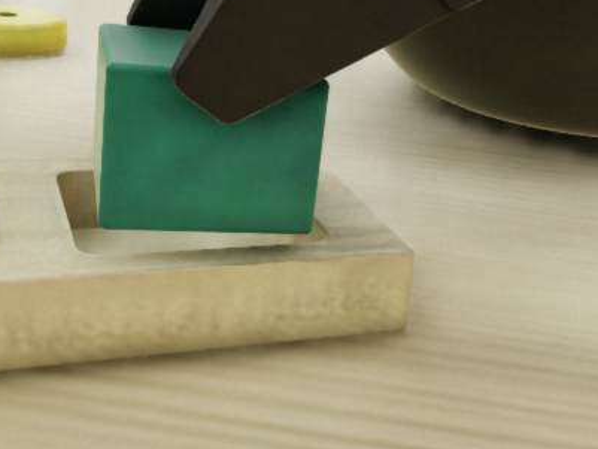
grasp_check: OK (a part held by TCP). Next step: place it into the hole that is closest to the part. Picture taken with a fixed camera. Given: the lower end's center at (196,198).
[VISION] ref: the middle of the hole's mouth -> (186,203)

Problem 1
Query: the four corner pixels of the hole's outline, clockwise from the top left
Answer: (53,170), (267,164), (334,240), (77,256)
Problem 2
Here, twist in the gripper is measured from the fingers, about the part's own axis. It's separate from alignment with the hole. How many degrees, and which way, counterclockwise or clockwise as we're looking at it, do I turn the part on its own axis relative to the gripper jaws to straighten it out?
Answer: 6.4 degrees counterclockwise
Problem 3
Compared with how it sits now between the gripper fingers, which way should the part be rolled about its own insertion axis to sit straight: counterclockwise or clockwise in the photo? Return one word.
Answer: counterclockwise
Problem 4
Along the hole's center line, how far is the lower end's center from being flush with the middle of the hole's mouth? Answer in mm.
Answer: 3 mm
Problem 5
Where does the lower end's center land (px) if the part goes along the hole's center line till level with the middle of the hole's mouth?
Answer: (195,214)
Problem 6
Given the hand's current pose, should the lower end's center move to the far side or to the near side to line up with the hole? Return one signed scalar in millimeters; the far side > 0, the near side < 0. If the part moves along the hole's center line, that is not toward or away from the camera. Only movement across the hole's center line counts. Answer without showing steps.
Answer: +5
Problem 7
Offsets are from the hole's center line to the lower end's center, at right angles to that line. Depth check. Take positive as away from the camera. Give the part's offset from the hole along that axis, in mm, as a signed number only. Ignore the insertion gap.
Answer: -5
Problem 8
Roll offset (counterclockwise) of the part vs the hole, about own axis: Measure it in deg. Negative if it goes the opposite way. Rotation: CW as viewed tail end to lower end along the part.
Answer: -5.2
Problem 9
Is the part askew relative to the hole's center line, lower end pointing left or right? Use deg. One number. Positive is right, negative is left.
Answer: -2.7
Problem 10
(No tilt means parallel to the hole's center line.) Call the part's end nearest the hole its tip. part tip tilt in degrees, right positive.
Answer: -2.7
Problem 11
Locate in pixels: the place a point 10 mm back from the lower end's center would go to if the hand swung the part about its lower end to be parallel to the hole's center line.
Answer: (198,139)
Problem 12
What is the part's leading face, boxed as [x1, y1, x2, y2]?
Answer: [92, 163, 313, 237]
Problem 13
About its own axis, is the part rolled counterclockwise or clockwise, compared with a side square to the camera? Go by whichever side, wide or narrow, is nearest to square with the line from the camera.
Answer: counterclockwise
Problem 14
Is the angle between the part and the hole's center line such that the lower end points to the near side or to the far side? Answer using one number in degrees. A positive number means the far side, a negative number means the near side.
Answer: -1.1
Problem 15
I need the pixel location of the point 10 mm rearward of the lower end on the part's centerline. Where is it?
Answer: (201,139)
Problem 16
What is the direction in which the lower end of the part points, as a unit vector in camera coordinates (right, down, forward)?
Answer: [-0.14, 0.94, 0.31]
